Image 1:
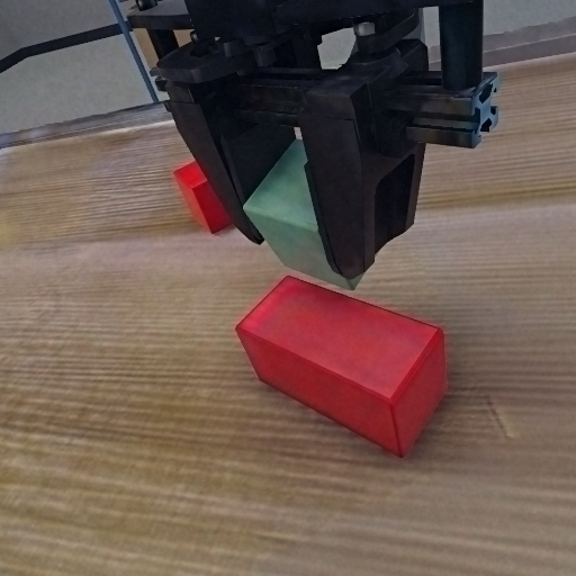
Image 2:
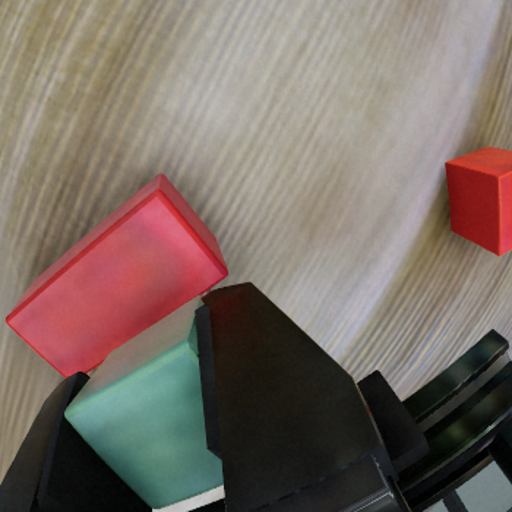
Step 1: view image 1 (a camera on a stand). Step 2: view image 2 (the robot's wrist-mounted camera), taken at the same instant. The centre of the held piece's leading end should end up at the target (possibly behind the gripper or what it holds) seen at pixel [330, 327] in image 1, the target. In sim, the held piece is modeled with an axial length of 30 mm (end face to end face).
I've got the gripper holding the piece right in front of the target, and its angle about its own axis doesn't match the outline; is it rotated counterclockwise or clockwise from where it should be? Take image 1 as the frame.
It's rotated 2° clockwise from where it should be.

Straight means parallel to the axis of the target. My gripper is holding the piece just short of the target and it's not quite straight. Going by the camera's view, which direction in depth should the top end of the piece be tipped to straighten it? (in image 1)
Away from the camera

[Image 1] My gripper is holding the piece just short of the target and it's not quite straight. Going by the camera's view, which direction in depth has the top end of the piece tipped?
Toward the camera

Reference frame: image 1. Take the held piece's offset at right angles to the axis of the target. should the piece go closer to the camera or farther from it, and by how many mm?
closer to the camera, 23 mm

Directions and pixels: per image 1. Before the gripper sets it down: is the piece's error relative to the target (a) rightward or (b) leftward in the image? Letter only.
a

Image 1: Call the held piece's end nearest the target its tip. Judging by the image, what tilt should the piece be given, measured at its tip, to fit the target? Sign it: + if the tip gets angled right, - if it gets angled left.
-11°
